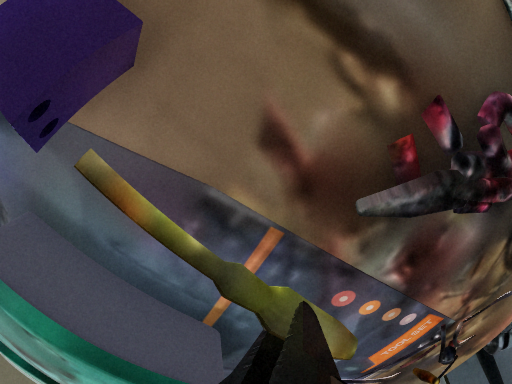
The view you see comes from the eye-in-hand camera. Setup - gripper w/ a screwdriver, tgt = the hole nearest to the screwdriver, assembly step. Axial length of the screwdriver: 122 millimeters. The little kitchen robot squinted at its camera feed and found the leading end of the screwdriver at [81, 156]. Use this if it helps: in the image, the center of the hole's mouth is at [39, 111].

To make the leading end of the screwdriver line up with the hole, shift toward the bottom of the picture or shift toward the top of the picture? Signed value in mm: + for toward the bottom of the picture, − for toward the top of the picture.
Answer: 0.1
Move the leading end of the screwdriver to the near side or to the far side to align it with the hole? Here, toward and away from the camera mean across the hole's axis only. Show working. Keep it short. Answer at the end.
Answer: Leading end at [81, 156], hole at [39, 111]
Gap along the axis ≈ 20.4 mm
Pushed straight in, it lands at [37, 108]
Its miss has a component of 3.6 px to the near side
Scale that way ≈ 1.84 px/mm
Offset = 3.6 / 1.84 = 2.0 mm
So: far side
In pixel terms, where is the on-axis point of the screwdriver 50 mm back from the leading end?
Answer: [226, 278]
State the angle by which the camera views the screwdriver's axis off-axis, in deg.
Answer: 72°
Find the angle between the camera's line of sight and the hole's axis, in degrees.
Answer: 57°
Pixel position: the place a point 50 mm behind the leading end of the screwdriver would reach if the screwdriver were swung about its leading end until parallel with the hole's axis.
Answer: [227, 278]
